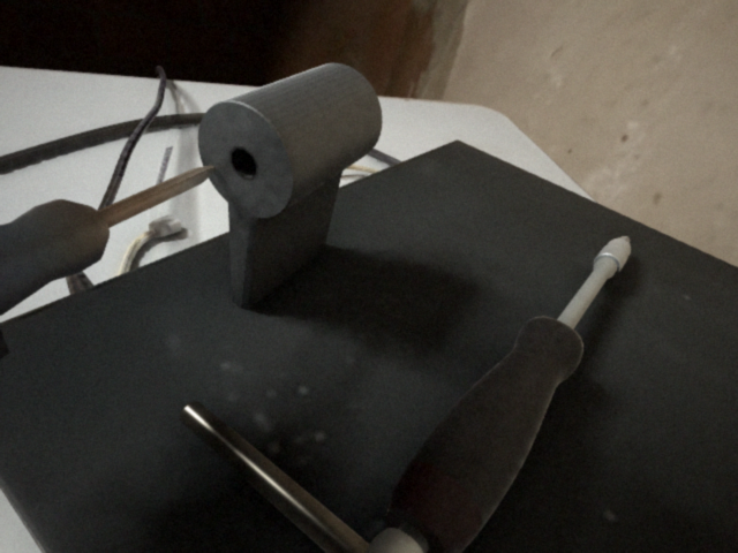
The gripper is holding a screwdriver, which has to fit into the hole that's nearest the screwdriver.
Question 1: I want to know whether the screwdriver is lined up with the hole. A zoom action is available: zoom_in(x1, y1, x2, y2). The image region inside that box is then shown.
zoom_in(100, 120, 270, 290)
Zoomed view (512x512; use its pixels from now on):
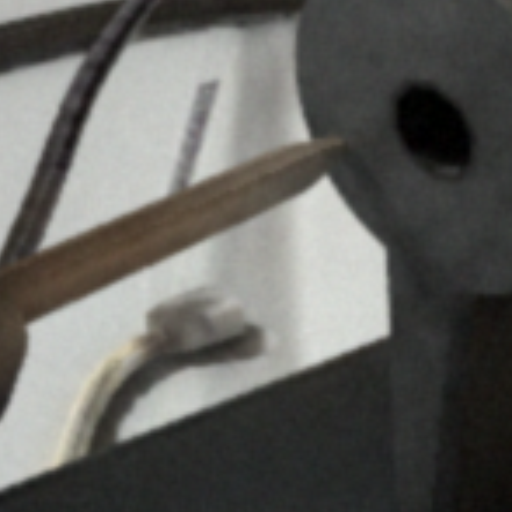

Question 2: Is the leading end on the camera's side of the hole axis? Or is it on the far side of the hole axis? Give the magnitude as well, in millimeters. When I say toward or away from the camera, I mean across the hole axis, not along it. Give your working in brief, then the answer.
Leading end at x=342, y=146, hole at x=433, y=131
Gap along the axis ≈ 0.1 mm
Pushed straight in, it lands at x=343, y=145
Its miss has a component of 84.6 px away from the camera
Scale that way ≈ 7.88 px/mm
Offset = 84.6 / 7.88 = 10.7 mm
Answer: 10.7 mm to the far side

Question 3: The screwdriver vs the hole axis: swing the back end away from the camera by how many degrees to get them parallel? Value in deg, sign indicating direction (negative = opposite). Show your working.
If it were straight, the screwdriver would be seen about 51° from end-on
It's seen about 46° from end-on
Its back end leans 51 - 46 = 5° towards the camera, so its leading end points away from the camera
Answer: 5

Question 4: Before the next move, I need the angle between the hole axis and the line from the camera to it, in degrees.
47

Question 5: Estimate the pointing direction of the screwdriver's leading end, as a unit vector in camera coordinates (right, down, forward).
[0.42, -0.48, 0.77]

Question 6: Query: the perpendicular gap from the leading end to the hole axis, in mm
11.0
